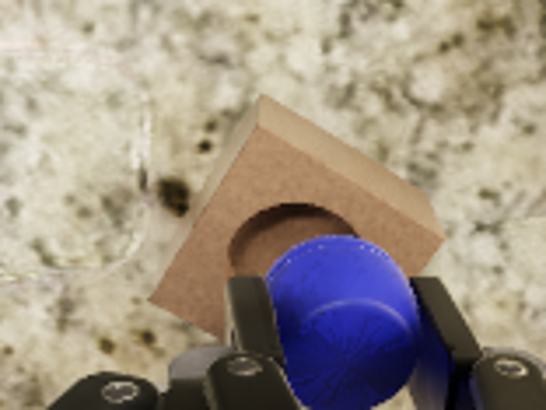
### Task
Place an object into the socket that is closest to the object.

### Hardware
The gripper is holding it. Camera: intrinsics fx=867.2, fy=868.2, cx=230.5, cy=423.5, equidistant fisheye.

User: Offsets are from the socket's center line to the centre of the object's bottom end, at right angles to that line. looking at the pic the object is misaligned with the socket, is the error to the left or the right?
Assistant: to the right
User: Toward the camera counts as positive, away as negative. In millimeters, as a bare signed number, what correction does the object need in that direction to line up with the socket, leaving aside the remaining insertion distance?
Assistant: -1.8
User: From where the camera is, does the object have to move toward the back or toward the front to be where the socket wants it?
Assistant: back
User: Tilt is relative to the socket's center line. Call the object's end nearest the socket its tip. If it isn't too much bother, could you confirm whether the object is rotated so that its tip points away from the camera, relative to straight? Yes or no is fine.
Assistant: No
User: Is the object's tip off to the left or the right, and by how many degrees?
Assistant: The left, 5°
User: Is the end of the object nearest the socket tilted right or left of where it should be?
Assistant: left
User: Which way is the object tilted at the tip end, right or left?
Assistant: Left
